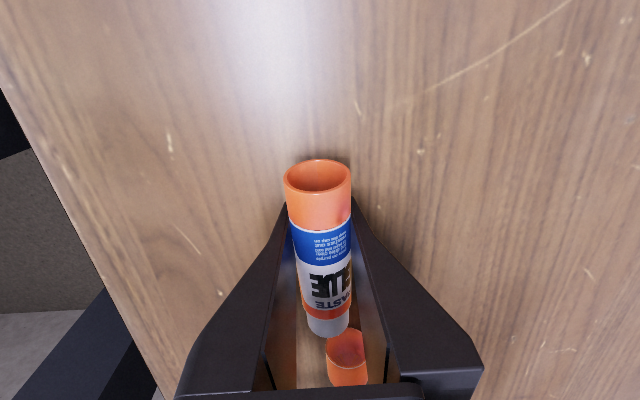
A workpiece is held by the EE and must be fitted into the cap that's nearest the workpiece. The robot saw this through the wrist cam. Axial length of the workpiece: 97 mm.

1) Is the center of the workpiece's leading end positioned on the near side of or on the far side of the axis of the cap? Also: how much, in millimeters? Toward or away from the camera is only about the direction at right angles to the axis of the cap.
Far side, 1.9 mm
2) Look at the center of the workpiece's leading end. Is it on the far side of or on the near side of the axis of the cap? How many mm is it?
Far side, 1.9 mm
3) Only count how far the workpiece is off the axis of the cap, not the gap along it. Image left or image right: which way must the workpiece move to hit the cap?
Image right
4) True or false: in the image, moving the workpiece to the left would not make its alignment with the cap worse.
False
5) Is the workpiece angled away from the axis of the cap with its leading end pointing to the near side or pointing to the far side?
Far side
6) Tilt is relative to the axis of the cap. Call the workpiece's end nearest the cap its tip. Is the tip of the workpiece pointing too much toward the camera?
No
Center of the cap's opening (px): (347,346)
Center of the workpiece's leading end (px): (328,318)
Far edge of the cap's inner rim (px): (346,328)
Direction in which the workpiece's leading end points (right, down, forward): [0.06, 0.81, 0.58]
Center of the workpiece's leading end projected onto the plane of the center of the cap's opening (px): (330,344)
